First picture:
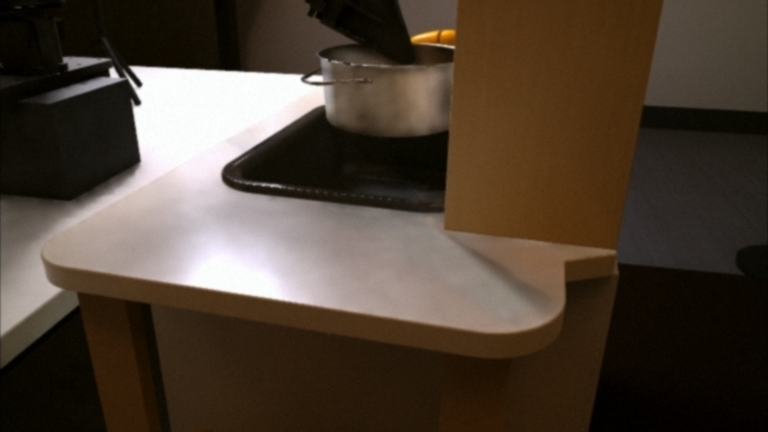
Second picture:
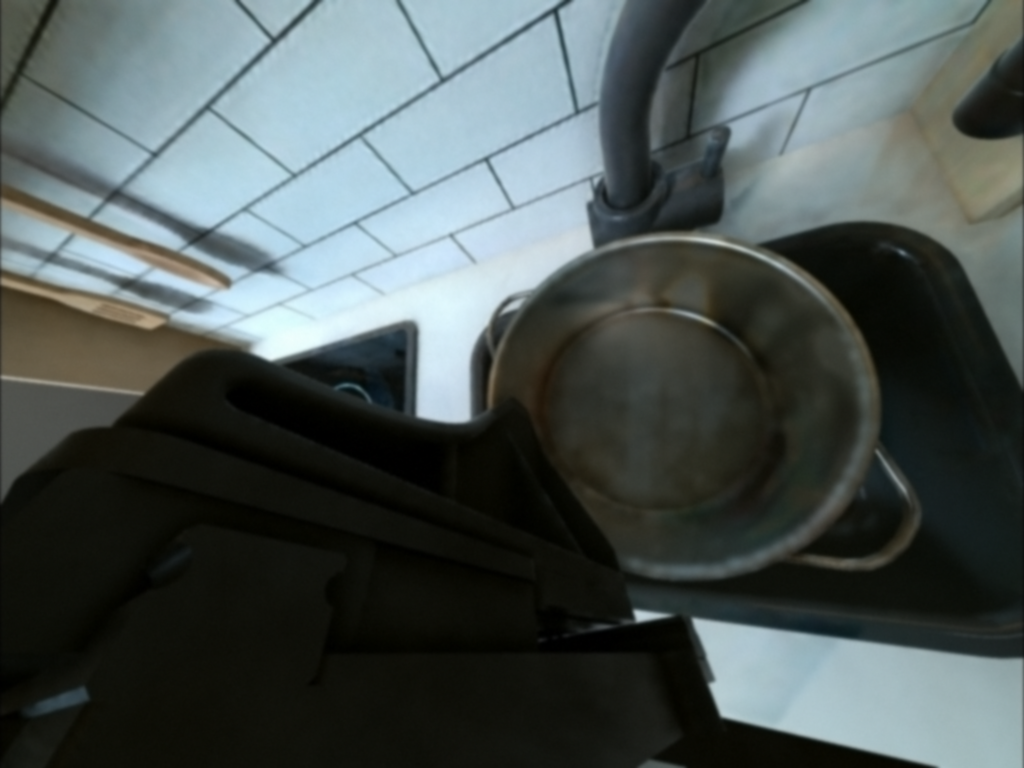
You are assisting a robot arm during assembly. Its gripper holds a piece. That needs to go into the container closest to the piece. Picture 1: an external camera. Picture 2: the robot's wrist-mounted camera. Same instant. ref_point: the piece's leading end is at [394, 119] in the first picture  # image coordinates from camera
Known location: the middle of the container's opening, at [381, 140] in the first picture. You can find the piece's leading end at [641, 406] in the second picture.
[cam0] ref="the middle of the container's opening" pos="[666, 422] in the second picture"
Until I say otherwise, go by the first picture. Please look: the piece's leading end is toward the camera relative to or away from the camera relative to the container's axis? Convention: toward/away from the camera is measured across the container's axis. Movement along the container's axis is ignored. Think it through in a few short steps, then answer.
Leading end at [394, 119], container at [381, 140]
Gap along the axis ≈ 14.9 mm
Pushed straight in, it lands at [394, 137]
Its miss has a component of 3.0 px away from the camera
Scale that way ≈ 0.35 px/mm
Offset = 3.0 / 0.35 = 8.6 mm
Final answer: away
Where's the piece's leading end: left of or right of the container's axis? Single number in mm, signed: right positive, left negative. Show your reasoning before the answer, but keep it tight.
Leading end at [394, 119], container at [381, 140]
Gap along the axis ≈ 14.9 mm
Pushed straight in, it lands at [394, 137]
Its miss has a component of 12.7 px right
Scale that way ≈ 1.24 px/mm
Offset = 12.7 / 1.24 = 10.2 mm
Final answer: +10.2
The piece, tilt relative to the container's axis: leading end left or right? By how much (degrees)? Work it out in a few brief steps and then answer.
Leading end at [394, 119]
50 mm back along its center line: [394, 56]
If it were straight, that would be at [395, 56]
The difference has a component of 1.0 px left
At about 1.3 px/mm, that's 1.0 / 1.3 = 0.8 mm
Its top leans asin(0.8 / 50) = 1° that way, so its leading end points right
Final answer: 1 deg right
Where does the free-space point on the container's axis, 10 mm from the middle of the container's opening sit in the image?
[381, 128]
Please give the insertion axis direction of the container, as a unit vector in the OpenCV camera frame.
[-0.02, 0.92, 0.40]
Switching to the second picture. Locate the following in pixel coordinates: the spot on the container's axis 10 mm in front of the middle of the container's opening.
[666, 420]
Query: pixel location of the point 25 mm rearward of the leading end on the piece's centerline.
[639, 399]
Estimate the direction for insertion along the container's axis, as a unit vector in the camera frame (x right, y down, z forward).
[0.41, 0.21, 0.89]
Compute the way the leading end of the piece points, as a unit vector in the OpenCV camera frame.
[0.41, 0.19, 0.89]
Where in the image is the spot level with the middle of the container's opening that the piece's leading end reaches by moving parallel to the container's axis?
[642, 410]
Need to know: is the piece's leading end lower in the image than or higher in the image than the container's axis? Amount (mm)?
7.3 mm higher
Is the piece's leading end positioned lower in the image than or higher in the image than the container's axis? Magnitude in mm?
7.3 mm higher
